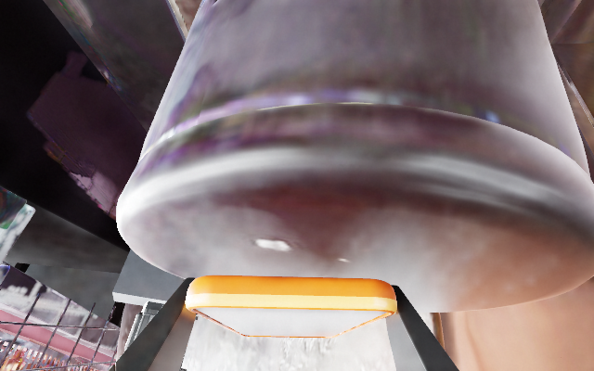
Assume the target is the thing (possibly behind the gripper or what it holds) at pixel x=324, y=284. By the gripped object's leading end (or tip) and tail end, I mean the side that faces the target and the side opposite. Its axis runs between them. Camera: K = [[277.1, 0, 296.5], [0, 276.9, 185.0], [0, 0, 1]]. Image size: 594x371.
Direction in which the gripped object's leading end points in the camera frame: [0.01, -0.85, 0.53]
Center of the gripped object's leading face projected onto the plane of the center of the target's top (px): (294, 271)
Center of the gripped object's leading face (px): (289, 307)

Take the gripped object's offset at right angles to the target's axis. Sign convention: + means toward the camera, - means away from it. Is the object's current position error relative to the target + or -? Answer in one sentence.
The error is +.

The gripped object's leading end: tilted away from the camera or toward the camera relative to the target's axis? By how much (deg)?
Away, 1°
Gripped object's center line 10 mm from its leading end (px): (289, 325)
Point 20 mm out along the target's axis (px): (323, 313)
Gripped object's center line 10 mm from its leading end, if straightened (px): (287, 325)
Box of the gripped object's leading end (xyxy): [187, 271, 397, 322]
